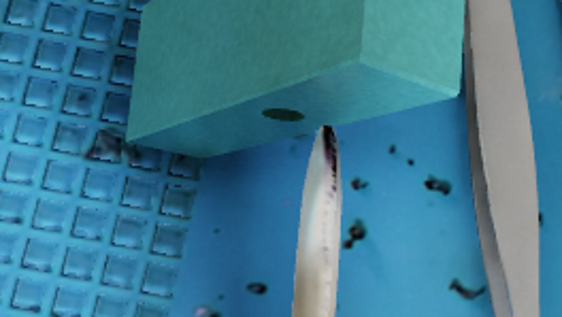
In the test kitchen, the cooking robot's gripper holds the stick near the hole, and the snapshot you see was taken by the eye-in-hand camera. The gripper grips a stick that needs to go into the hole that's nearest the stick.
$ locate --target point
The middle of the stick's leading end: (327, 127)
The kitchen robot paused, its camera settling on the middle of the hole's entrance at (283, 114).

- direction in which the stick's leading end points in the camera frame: [0.08, -0.99, 0.14]
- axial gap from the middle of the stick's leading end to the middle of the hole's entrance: 2.2 mm
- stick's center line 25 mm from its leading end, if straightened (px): (312, 298)
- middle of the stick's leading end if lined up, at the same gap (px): (282, 129)

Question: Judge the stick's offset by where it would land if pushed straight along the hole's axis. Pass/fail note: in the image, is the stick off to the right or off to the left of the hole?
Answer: Off to the right

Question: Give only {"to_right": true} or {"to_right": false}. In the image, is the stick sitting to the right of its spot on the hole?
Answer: {"to_right": true}

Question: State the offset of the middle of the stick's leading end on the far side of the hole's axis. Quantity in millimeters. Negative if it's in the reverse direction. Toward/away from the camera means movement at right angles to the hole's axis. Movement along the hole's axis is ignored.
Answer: -3.5

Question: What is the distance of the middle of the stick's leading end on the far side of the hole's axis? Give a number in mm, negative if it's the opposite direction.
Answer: -3.5

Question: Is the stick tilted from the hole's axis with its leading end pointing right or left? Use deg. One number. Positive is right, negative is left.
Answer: -0.5
